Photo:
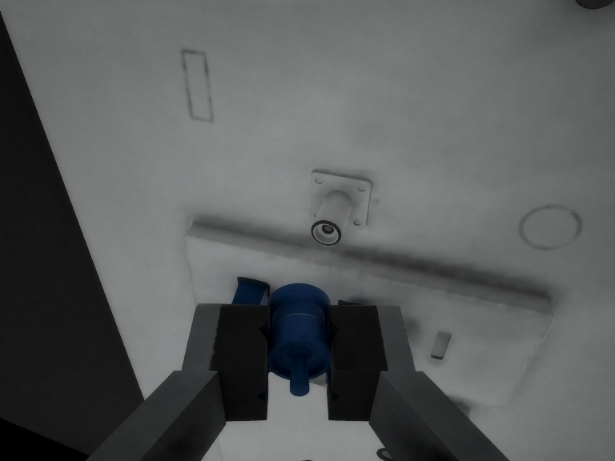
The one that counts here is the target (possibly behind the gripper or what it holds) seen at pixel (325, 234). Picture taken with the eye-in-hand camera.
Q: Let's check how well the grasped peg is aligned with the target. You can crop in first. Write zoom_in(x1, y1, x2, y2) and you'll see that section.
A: zoom_in(170, 220, 400, 450)
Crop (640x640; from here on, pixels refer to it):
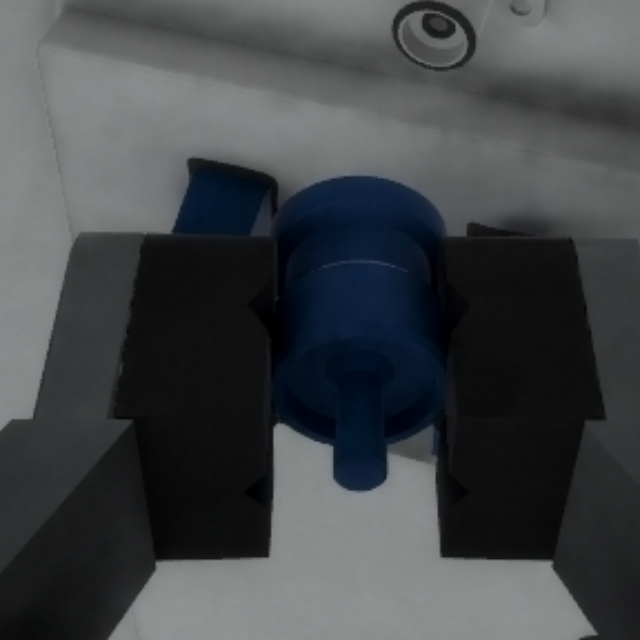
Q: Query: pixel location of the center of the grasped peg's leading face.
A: (357, 240)
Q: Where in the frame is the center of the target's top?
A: (432, 39)
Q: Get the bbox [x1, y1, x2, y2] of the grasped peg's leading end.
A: [266, 171, 447, 303]
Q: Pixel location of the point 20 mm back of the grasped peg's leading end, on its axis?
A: (359, 448)
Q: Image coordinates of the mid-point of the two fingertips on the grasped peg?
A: (356, 274)
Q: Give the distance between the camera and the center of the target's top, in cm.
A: 12.2 cm
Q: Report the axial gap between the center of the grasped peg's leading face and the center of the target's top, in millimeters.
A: 26.3 mm
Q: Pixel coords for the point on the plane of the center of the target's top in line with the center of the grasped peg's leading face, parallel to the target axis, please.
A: (436, 40)
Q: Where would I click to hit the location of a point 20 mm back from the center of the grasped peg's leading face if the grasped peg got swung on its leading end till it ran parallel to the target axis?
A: (273, 451)
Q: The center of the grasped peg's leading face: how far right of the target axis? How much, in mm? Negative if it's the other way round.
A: 0.4
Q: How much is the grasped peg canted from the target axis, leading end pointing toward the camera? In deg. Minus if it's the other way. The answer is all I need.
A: -9
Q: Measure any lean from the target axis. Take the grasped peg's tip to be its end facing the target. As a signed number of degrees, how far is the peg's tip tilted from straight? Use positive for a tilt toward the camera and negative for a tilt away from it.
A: -9°
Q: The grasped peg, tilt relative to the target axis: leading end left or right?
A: Left
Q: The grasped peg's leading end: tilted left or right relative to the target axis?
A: Left
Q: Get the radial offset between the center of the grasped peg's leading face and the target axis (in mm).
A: 0.4 mm
